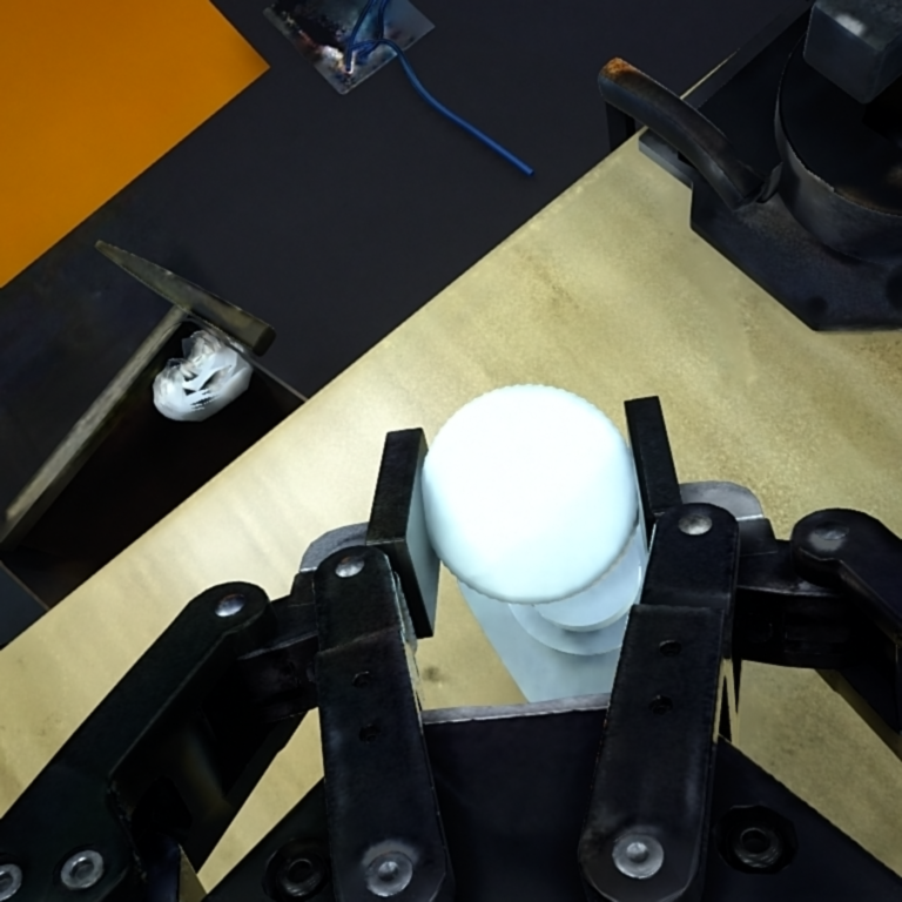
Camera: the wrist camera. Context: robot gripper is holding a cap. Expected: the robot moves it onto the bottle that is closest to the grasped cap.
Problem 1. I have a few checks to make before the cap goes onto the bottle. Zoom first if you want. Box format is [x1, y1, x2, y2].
[310, 340, 700, 730]
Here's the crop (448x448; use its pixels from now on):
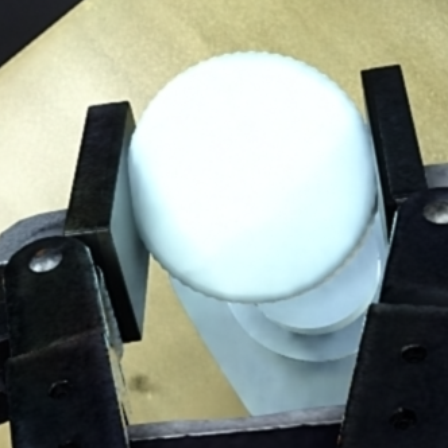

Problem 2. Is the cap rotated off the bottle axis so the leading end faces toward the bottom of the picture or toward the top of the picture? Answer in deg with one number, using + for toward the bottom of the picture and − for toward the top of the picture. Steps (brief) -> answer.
Leading end at (262, 183)
20 mm back along its center line: (247, 176)
If it were straight, that would be at (245, 152)
The difference has a component of 22.8 px toward the bottom of the picture
At about 6.15 px/mm, that's 22.8 / 6.15 = 3.7 mm
Its top leans asin(3.7 / 20) = 11° that way, so its leading end points toward the top of the picture
Answer: -11

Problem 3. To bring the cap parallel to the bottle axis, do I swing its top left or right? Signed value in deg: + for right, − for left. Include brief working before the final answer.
Leading end at (262, 183)
20 mm back along its center line: (247, 176)
If it were straight, that would be at (245, 152)
The difference has a component of 1.4 px right
At about 6.34 px/mm, that's 1.4 / 6.34 = 0.2 mm
Its top leans asin(0.2 / 20) = 1° that way, so its leading end points left
Answer: -1

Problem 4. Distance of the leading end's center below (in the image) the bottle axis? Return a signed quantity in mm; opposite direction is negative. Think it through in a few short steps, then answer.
Leading end at (262, 183), bottle at (306, 257)
Gap along the axis ≈ 33.2 mm
Pushed straight on, it lands at (283, 222)
Its miss has a component of 36.2 px toward the top of the picture
Scale that way ≈ 4.91 px/mm
Offset = 36.2 / 4.91 = 7.4 mm
Answer: -7.4

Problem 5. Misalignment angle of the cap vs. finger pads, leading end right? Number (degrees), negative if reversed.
2
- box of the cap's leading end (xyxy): [147, 68, 380, 300]
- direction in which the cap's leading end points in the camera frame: [0.20, 0.10, 0.97]
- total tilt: 11°
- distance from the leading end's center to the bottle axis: 8.6 mm
